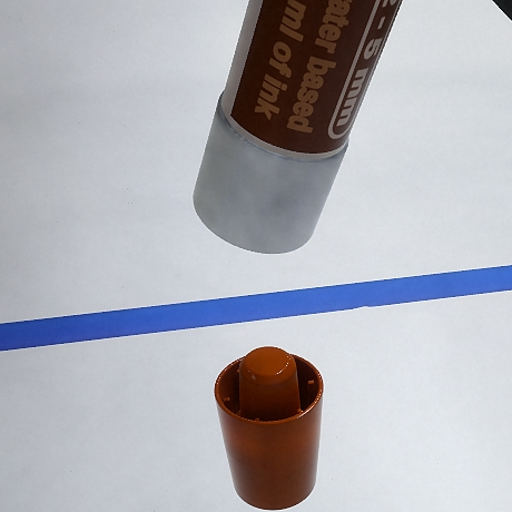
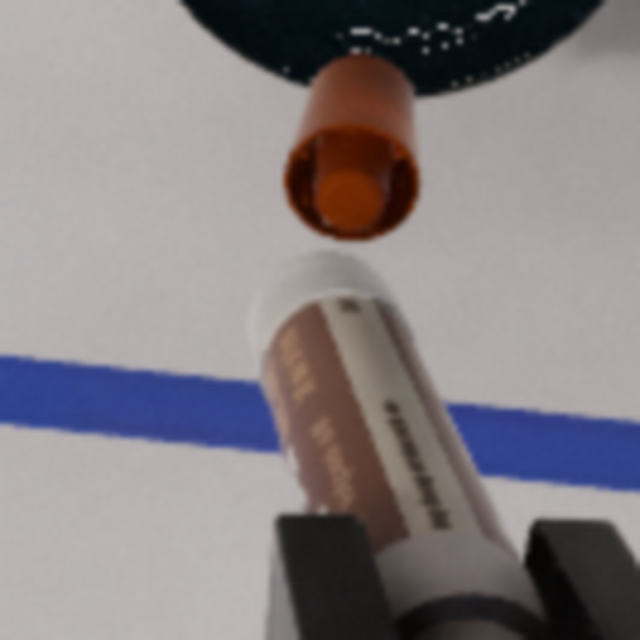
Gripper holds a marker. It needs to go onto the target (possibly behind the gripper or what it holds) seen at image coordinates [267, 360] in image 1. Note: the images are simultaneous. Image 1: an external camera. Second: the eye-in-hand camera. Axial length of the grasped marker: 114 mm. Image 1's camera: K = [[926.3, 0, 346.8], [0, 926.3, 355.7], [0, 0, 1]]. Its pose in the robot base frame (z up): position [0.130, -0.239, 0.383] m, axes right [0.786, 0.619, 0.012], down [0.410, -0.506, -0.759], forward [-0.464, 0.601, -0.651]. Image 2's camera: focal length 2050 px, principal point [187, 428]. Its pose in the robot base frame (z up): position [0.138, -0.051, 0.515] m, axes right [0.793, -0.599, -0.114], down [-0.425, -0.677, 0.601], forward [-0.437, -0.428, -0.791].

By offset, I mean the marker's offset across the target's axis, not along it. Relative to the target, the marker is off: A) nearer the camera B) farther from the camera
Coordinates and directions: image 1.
B
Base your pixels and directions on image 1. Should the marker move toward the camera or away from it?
toward
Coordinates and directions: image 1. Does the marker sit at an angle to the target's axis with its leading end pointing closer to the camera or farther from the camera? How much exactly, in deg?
7° farther
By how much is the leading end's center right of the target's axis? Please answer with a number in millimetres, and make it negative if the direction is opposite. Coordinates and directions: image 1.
-1
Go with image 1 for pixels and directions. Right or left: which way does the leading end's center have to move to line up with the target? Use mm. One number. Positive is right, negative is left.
+1
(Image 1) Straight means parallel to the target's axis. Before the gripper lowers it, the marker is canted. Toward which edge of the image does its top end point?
Right
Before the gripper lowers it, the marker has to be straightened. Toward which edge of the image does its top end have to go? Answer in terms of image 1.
Left
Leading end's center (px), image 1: [254, 212]
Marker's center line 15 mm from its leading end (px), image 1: [283, 125]
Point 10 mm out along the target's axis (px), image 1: [264, 311]
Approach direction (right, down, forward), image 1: [-0.01, 0.76, 0.65]
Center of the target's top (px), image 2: [349, 205]
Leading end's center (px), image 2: [322, 322]
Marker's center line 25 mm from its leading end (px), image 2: [349, 394]
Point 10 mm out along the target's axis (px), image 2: [345, 246]
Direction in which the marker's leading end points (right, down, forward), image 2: [-0.06, -0.36, 0.93]
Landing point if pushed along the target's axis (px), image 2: [335, 207]
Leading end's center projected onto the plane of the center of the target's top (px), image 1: [263, 353]
